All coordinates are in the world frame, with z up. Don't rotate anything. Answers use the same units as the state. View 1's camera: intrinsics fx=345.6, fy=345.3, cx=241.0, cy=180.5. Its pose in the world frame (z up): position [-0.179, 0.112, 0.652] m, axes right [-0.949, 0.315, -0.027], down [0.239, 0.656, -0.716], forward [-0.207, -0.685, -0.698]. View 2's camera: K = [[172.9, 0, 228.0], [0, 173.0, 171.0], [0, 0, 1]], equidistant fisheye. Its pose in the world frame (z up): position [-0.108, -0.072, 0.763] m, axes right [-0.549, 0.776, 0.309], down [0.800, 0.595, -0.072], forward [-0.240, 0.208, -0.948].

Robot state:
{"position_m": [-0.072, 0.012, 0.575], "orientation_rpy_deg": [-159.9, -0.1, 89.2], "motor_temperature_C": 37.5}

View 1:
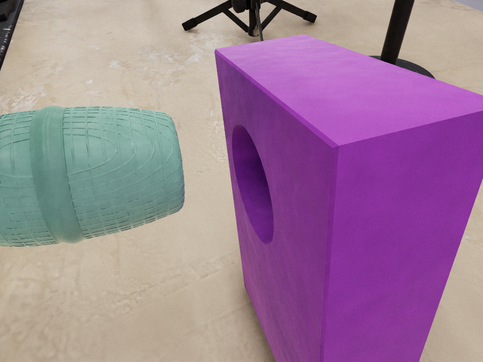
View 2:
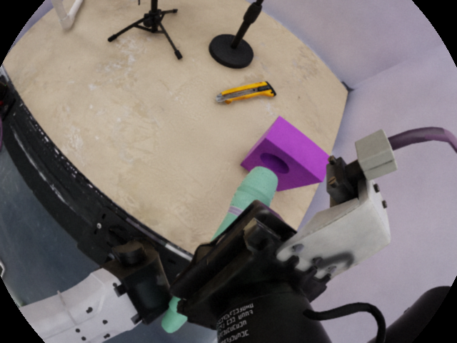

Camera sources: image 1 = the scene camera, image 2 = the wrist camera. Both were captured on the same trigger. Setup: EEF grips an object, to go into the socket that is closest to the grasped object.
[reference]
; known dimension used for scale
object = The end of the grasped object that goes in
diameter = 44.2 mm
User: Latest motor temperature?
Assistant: 37.5 C
